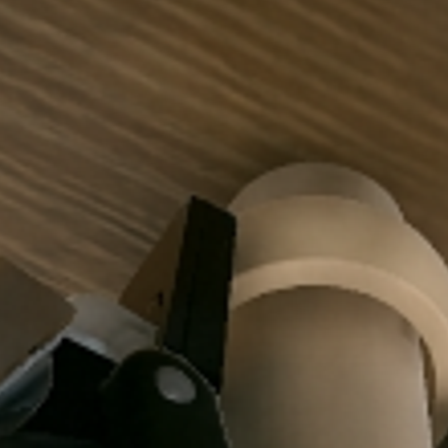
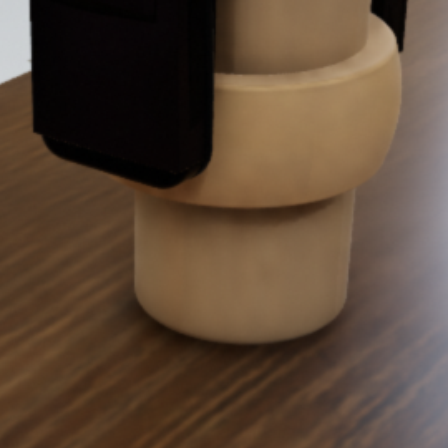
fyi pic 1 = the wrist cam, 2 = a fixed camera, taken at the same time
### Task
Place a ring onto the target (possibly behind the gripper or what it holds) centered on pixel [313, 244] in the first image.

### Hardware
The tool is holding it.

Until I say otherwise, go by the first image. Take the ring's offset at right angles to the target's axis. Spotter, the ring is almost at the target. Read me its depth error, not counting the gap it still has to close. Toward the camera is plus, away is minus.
+1.9 mm

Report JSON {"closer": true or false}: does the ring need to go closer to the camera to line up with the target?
{"closer": false}
